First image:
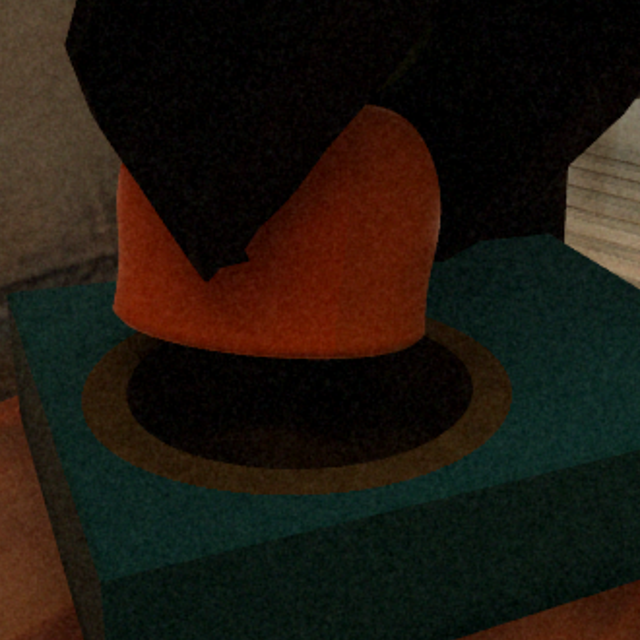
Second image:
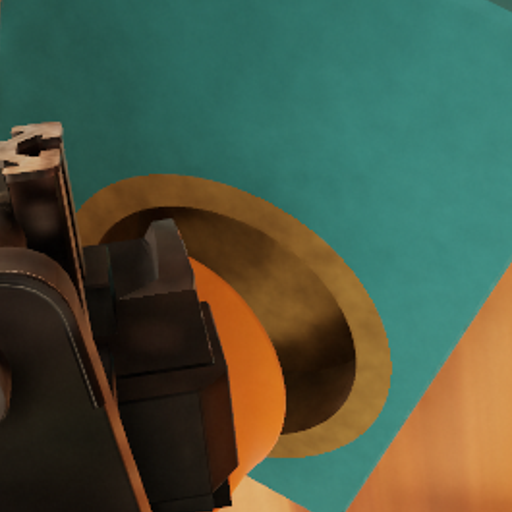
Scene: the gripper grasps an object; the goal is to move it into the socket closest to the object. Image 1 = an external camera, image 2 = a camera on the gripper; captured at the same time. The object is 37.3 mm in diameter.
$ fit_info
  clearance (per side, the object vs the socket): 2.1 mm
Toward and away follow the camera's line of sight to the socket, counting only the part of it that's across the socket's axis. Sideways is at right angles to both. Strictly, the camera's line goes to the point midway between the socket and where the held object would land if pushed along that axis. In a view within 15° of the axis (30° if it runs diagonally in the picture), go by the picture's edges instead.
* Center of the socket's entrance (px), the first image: x=304, y=379
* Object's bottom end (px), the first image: x=274, y=322
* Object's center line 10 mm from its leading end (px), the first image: x=281, y=241
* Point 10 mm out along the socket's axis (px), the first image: x=305, y=305
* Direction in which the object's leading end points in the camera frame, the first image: [-0.13, 0.98, 0.18]
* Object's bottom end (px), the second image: x=173, y=362
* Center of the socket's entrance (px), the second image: x=217, y=329
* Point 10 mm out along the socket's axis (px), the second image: x=186, y=375
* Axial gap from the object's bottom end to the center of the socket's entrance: 6.9 mm
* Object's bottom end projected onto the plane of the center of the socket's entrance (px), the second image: x=194, y=331
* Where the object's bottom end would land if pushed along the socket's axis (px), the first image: x=274, y=372
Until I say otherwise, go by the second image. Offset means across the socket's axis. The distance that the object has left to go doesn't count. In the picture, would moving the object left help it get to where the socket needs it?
No
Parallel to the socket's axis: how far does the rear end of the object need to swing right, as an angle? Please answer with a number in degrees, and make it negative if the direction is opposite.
11
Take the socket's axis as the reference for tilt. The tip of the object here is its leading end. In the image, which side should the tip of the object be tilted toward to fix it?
Left
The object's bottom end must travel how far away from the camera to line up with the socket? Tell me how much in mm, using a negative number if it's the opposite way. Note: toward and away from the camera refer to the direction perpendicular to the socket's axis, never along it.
-3.3
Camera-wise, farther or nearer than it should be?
Farther
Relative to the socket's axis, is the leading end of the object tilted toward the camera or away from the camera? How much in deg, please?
Away, 7°
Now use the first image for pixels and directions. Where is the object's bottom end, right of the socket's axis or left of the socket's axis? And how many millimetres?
Left, 3.7 mm
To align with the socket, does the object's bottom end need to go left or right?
Right
